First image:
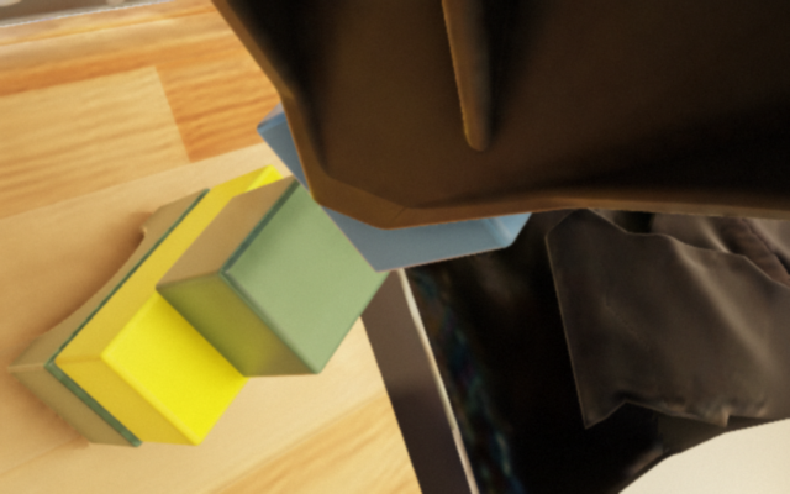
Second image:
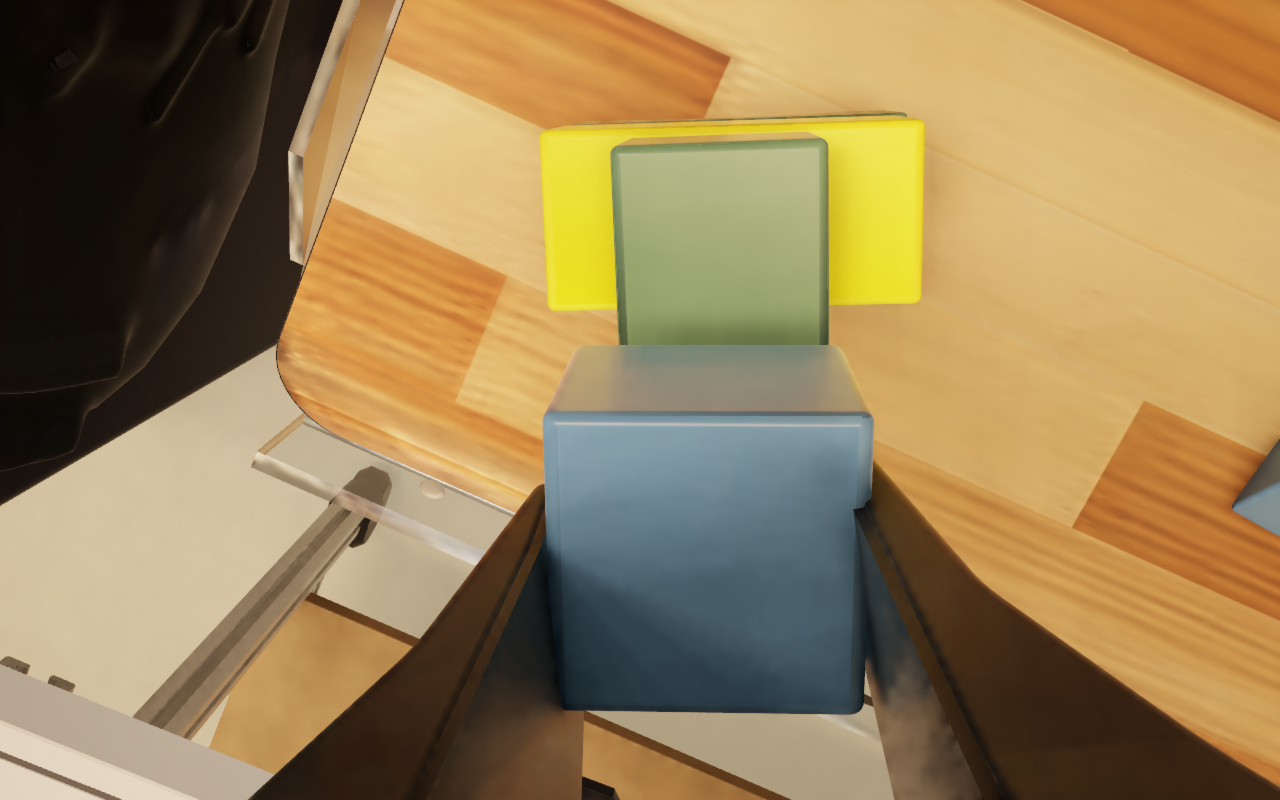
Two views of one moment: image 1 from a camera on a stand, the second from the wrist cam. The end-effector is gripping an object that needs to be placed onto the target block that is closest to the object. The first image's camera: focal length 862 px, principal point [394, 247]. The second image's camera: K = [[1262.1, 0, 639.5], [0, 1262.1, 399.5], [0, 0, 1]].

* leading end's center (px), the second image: [707, 470]
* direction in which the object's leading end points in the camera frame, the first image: [-0.62, 0.15, 0.77]

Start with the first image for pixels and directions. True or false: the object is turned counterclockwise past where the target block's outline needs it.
False

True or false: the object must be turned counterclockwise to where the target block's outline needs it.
True
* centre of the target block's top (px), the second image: [721, 251]

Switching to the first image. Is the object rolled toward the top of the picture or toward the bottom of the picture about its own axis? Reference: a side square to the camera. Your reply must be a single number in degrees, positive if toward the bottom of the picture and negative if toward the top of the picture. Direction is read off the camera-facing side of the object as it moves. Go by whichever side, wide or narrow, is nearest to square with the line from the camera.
22
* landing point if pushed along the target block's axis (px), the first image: [251, 189]
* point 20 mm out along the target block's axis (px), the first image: [377, 257]

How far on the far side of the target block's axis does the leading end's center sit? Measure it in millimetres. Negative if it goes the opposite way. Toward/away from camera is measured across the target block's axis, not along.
-8.3
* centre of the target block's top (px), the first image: [313, 270]
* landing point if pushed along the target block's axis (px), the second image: [710, 395]
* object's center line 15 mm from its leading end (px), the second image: [707, 516]
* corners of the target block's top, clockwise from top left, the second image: [608, 145], [829, 137], [830, 354], [617, 359]
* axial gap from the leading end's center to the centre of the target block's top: 35.3 mm
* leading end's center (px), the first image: [366, 145]
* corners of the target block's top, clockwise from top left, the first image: [306, 166], [394, 270], [321, 377], [218, 271]
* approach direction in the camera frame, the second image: [0.06, -0.24, 0.97]
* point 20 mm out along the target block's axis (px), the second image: [720, 272]

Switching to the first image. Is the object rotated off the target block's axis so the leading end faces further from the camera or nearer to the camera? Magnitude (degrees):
further, 1 degree

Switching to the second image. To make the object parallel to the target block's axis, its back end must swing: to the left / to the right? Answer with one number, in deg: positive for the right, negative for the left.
-1
